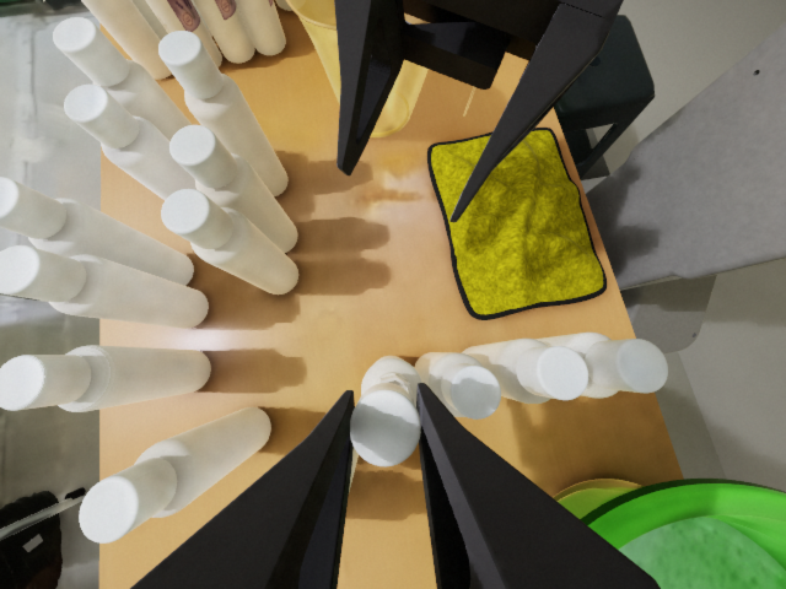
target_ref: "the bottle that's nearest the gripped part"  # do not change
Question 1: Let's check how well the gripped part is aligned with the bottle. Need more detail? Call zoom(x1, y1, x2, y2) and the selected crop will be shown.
zoom(300, 370, 430, 500)
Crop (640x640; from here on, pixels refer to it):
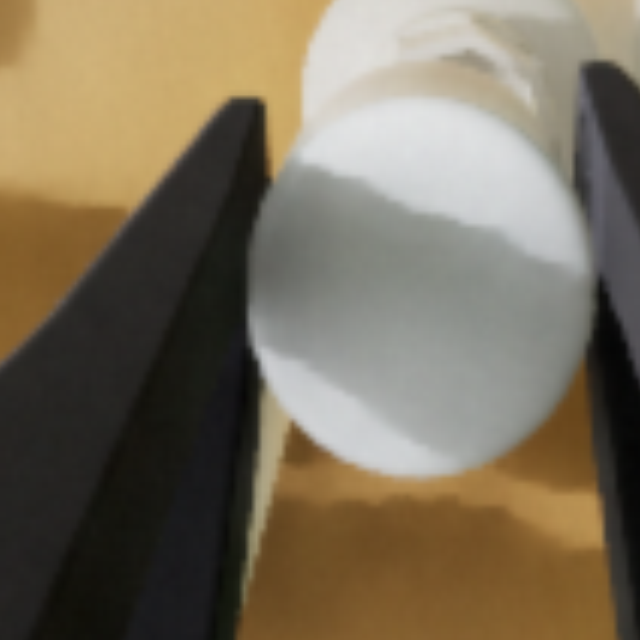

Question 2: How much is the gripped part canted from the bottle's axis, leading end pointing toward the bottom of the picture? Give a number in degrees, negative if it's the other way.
0

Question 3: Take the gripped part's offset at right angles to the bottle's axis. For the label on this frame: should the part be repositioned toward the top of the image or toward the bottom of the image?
Top

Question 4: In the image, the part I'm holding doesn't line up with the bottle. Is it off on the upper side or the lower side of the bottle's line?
lower

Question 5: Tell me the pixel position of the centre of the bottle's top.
(459, 138)

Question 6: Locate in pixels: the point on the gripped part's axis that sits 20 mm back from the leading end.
(421, 275)

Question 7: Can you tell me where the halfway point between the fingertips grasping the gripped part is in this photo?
(422, 141)

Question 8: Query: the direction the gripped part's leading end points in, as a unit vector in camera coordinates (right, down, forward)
[-0.01, 0.20, 0.98]

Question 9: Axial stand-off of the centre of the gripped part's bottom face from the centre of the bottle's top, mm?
Unclear when looking along the axis: probably 11 to 26 mm. A side view would settle it.

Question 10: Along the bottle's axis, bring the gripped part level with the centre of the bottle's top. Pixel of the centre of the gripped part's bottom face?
(425, 175)
